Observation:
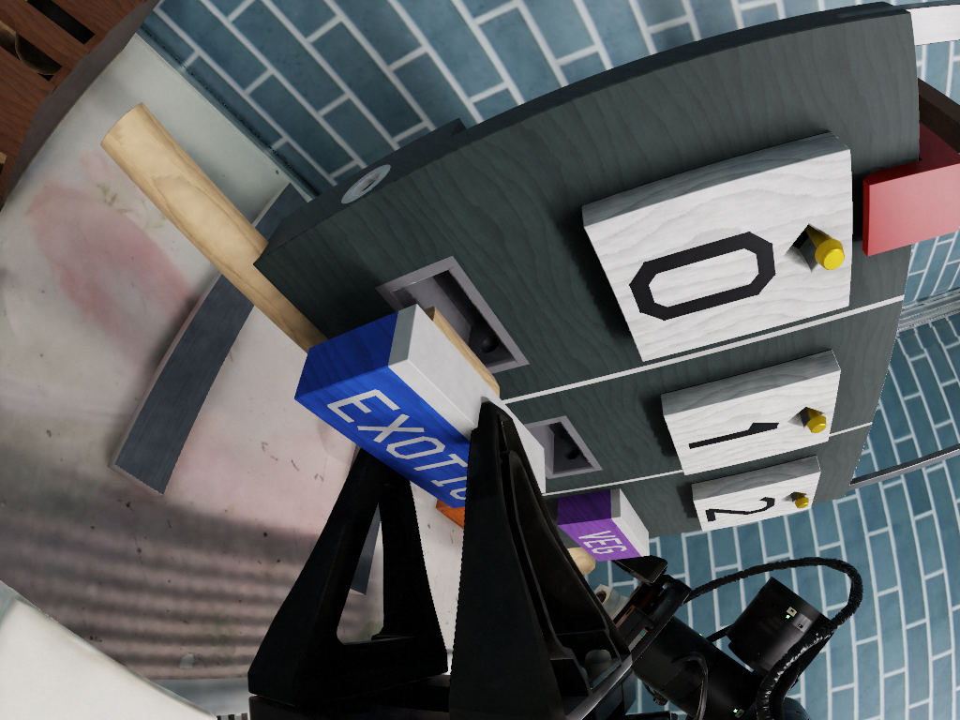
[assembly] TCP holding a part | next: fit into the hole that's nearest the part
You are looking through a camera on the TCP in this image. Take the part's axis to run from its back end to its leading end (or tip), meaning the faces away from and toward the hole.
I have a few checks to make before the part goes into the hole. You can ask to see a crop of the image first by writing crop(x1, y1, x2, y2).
crop(370, 170, 680, 480)
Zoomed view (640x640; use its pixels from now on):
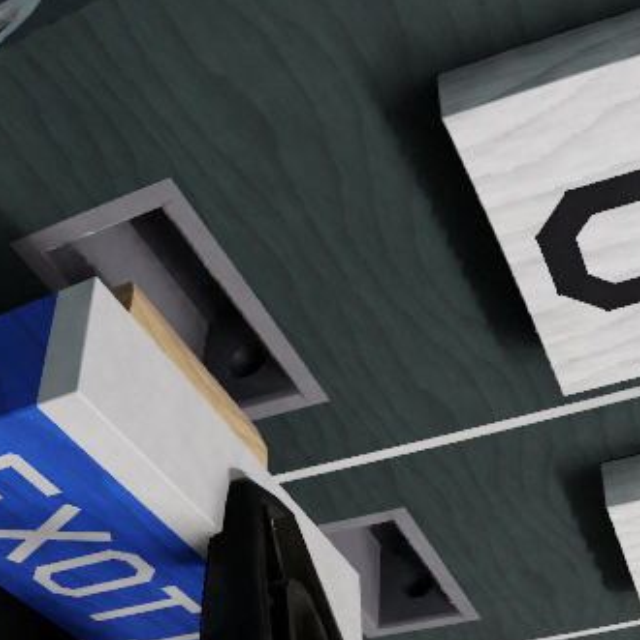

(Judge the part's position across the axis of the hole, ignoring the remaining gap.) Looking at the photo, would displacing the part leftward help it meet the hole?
No

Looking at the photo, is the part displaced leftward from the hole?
Yes

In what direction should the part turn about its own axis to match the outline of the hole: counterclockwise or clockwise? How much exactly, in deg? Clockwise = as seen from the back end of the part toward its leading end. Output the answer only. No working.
Counterclockwise, 1°

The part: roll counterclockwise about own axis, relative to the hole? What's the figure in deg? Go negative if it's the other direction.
-1

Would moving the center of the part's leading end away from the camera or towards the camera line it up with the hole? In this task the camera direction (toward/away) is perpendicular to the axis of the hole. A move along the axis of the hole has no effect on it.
Towards

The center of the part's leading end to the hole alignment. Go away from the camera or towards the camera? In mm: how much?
Towards, 3.3 mm

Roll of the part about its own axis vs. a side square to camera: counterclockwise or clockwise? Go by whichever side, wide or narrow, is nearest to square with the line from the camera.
Counterclockwise

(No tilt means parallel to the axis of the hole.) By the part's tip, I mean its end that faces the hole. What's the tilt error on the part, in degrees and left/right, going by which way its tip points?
5° left

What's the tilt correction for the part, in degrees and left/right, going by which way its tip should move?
5° right

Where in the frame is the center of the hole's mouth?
(178, 325)

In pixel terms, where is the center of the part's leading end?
(155, 374)

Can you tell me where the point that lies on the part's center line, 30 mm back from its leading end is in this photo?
(139, 548)

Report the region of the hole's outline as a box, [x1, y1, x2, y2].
[45, 207, 298, 420]

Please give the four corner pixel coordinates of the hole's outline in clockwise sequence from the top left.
(45, 252), (161, 207), (298, 391), (191, 420)

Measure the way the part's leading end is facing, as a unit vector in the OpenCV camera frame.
[0.03, -0.78, 0.62]

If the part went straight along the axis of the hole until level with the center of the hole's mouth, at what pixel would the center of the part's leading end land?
(163, 337)

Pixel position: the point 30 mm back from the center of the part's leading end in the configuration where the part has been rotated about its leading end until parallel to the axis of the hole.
(120, 544)
